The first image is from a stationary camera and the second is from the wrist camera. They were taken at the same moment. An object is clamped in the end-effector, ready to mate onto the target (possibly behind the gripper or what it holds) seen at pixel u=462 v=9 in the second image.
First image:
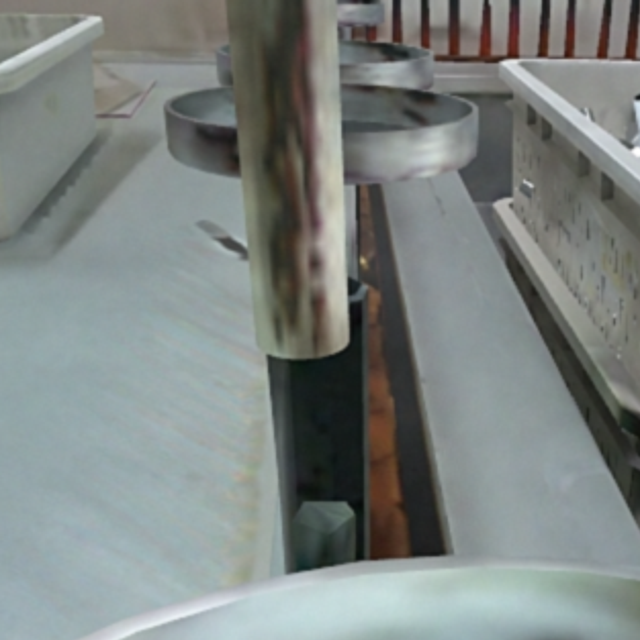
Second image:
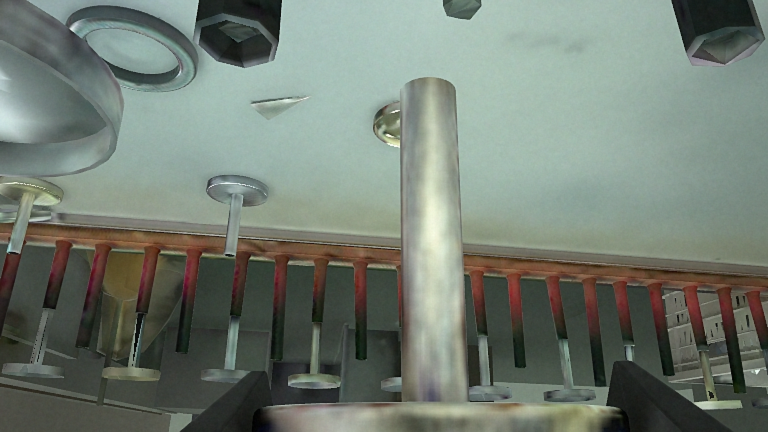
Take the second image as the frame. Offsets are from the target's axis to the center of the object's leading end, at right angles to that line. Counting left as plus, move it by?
-7.9 mm
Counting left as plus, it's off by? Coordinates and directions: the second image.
7.9 mm
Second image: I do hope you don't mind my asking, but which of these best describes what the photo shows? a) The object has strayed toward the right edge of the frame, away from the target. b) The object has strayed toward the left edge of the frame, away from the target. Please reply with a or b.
b
